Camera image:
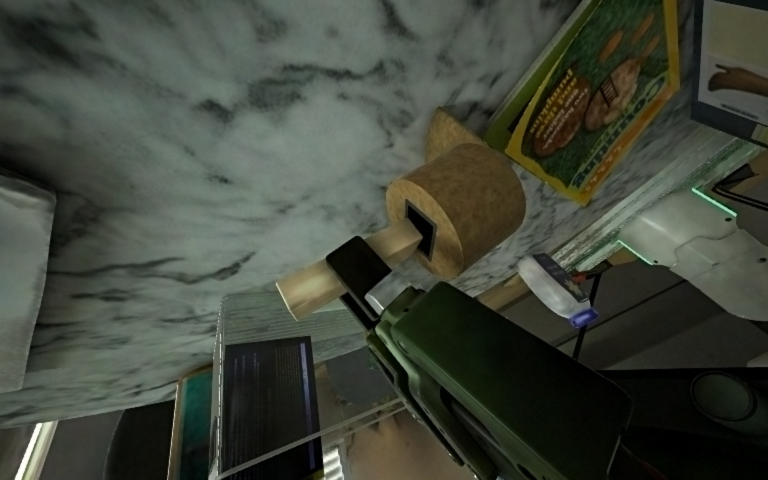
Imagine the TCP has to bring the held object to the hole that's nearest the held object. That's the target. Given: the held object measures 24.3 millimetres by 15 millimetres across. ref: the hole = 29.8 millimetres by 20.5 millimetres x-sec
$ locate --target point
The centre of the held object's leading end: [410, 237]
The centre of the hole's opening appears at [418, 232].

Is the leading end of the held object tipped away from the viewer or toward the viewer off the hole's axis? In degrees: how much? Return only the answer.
6 deg away

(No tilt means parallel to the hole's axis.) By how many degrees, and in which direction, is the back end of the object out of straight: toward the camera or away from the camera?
6°, toward the camera

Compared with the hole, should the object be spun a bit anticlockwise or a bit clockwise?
anticlockwise

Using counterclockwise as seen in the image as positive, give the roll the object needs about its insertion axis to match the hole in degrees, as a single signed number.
13

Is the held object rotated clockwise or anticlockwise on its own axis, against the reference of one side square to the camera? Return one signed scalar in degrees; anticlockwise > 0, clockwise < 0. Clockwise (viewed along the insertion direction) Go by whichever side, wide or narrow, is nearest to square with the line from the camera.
18

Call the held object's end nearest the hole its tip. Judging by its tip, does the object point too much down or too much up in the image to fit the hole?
down

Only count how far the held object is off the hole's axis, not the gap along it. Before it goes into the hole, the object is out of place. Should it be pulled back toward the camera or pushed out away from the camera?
Pulled back

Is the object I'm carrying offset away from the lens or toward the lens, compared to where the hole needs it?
It's offset away from the lens.
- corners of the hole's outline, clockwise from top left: [408, 204], [433, 226], [428, 257], [407, 236]
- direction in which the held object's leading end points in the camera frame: [0.82, -0.42, 0.39]
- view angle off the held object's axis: 61 deg
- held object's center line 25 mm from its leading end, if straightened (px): [376, 259]
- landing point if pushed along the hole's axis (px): [414, 234]
